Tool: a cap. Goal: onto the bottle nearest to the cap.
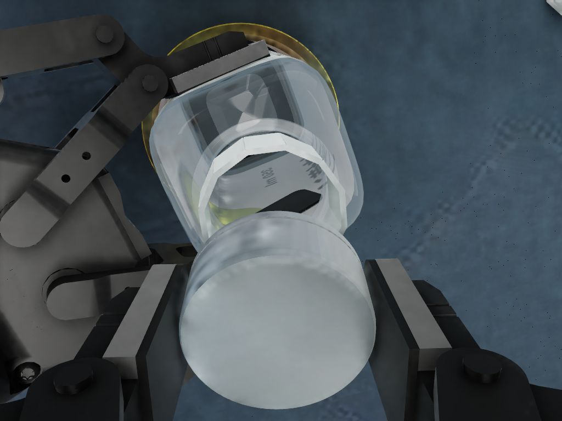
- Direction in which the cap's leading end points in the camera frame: [-0.01, -0.43, 0.90]
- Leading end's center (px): [276, 288]
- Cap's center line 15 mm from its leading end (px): [277, 330]
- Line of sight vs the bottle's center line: 21°

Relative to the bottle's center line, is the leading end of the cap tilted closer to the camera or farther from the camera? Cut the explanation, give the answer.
Closer

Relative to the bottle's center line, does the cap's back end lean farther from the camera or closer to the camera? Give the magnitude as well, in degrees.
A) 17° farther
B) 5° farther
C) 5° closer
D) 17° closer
B
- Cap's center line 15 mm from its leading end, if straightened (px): [284, 322]
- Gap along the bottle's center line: 4.5 mm

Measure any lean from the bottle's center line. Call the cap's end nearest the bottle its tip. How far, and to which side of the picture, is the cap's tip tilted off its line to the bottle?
7° to the right
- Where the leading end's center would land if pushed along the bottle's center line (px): [274, 279]

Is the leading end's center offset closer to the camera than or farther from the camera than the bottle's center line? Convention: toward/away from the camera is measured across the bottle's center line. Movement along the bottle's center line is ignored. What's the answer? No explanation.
Farther

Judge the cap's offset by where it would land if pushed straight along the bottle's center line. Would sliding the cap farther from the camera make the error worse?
Yes
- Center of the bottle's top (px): [274, 218]
